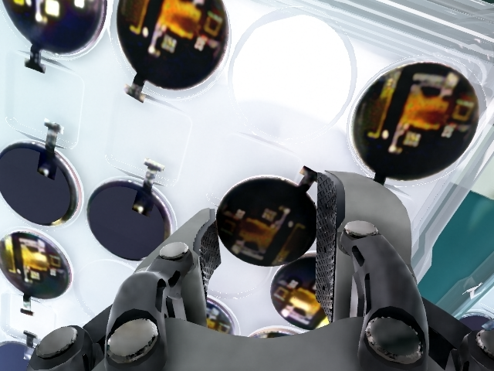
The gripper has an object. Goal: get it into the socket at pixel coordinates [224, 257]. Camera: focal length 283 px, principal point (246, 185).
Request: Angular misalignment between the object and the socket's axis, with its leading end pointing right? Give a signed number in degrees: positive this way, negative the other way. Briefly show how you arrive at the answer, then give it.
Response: Leading end at (266, 221)
10 mm back along its center line: (266, 233)
If it were straight, that would be at (265, 232)
The difference has a component of 2.0 px right
At about 2.4 px/mm, that's 2.0 / 2.4 = 0.8 mm
Its rear end leans asin(0.8 / 10) = 5° that way, so its leading end points left
Answer: -5
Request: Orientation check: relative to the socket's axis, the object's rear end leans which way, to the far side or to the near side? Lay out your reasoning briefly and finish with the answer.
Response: If it were straight, the object would be seen about 27° from end-on
It's seen about 30° from end-on
Its rear end leans 30 - 27 = 3° to the far side, so its leading end points to the near side
Answer: far side
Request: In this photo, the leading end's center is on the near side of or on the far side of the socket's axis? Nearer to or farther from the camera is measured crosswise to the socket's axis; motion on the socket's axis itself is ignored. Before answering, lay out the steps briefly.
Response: Leading end at (266, 221), socket at (224, 257)
Gap along the axis ≈ 4.2 mm
Pushed straight in, it lands at (267, 217)
Its miss has a component of 50.3 px to the near side
Scale that way ≈ 1.81 px/mm
Offset = 50.3 / 1.81 = 27.8 mm
Answer: near side
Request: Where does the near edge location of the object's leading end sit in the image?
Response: (281, 176)
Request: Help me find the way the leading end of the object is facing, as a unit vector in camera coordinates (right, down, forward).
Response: [0.07, -0.39, 0.92]
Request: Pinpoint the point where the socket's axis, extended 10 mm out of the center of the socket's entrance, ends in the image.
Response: (219, 269)
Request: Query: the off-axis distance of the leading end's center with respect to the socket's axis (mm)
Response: 31.4
